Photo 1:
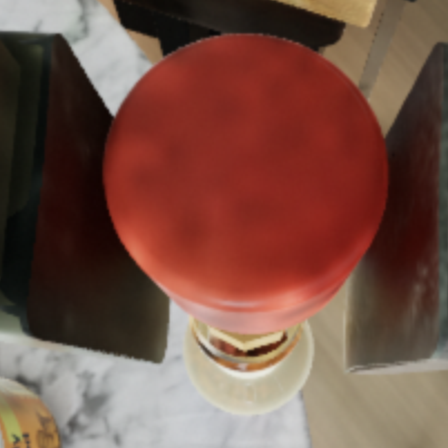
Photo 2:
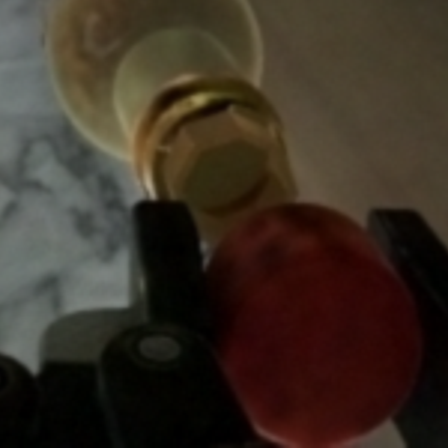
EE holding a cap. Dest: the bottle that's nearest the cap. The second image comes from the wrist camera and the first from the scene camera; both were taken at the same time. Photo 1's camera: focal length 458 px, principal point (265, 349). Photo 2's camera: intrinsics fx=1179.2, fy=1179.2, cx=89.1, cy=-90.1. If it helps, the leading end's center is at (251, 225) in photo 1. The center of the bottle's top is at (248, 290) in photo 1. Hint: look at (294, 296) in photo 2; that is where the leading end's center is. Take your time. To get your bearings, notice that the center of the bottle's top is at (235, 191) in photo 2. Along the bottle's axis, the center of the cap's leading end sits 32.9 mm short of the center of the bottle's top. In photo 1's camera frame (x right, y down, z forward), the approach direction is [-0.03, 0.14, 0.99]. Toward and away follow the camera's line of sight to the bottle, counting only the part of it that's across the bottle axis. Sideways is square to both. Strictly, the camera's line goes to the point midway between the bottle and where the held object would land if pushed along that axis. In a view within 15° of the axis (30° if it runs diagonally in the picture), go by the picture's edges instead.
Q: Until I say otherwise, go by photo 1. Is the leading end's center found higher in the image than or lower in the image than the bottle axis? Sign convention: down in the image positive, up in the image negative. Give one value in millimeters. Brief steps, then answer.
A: Leading end at (251, 225), bottle at (248, 290)
Gap along the axis ≈ 32.9 mm
Pushed straight on, it lands at (252, 298)
Its miss has a component of 8.5 px down in the image
Scale that way ≈ 5.31 px/mm
Offset = 8.5 / 5.31 = 1.6 mm
Final answer: 1.6
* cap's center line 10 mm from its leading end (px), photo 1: (249, 182)
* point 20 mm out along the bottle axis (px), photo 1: (246, 252)
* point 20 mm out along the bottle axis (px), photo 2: (265, 243)
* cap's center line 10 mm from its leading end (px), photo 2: (315, 336)
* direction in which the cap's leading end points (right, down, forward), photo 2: [-0.07, -0.14, 0.99]
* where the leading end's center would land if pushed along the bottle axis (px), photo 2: (239, 201)
